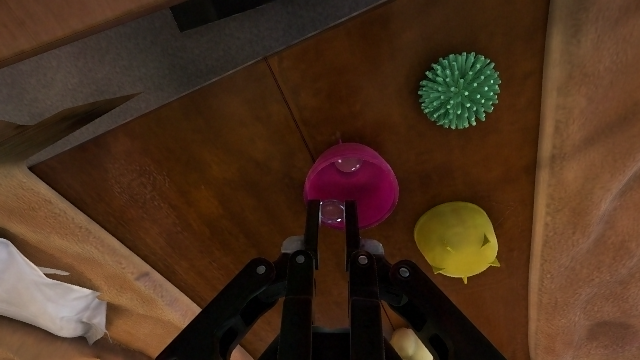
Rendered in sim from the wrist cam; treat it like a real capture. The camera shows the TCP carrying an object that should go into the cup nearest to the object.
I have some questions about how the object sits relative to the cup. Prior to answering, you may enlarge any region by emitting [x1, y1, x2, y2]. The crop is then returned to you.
[240, 110, 440, 310]
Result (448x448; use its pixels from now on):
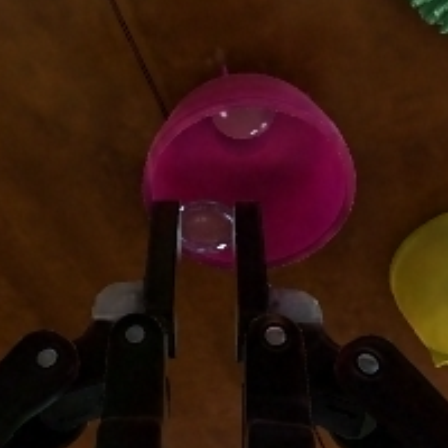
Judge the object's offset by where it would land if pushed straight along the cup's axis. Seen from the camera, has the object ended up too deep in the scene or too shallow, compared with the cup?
Too deep
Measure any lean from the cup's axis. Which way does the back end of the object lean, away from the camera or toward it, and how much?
Away from the camera, 5 degrees.
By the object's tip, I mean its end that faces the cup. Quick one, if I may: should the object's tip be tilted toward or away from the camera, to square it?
Away
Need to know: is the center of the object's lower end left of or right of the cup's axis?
Left
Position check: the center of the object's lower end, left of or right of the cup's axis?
Left
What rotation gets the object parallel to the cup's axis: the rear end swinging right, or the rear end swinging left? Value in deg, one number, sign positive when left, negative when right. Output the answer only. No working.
0
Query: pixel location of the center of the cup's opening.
(247, 194)
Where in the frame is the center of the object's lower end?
(205, 219)
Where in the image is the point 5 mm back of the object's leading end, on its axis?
(205, 232)
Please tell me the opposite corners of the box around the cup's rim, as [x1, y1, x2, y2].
[151, 109, 347, 267]
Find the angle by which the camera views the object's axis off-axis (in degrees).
44°
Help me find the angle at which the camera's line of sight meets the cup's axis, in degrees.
37°
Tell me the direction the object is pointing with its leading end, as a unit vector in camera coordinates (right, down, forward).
[0.03, -0.62, 0.78]
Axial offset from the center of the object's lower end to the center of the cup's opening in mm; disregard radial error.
2.1 mm
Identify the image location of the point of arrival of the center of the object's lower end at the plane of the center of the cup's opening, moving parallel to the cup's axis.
(205, 215)
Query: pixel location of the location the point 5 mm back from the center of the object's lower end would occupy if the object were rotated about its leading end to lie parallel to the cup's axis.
(204, 231)
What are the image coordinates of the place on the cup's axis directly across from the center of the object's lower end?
(248, 199)
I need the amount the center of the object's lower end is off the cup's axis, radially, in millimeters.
13.8 mm
